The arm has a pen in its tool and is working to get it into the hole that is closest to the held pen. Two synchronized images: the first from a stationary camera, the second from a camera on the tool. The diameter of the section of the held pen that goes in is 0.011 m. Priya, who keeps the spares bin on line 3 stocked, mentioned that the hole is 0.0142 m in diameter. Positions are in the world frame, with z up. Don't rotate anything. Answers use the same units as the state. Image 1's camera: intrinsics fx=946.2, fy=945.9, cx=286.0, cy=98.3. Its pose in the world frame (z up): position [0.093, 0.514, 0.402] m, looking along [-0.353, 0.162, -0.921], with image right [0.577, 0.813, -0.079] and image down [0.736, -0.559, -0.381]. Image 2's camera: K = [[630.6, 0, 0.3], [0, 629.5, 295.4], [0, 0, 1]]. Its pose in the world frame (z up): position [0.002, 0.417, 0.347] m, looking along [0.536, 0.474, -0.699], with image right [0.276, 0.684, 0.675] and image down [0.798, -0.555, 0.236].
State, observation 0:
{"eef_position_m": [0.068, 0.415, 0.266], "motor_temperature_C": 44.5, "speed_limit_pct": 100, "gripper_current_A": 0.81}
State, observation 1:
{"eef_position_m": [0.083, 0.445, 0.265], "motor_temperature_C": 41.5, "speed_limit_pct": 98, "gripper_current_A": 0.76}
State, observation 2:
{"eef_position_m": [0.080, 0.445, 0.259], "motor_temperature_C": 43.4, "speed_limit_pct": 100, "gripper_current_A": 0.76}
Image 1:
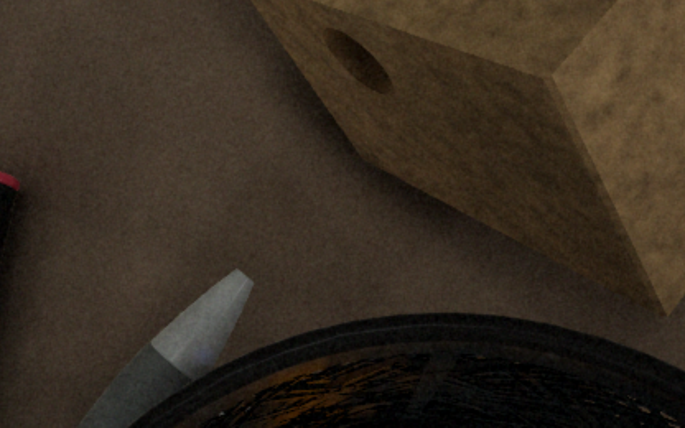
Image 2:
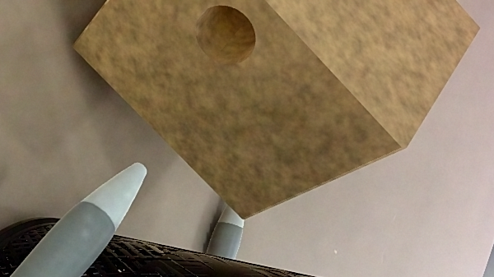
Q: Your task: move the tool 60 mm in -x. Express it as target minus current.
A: [-0.060, 0.000, 0.000]
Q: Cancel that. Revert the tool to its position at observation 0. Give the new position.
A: [0.068, 0.415, 0.266]
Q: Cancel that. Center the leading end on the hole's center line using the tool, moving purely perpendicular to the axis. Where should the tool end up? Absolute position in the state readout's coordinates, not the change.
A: [0.071, 0.443, 0.262]
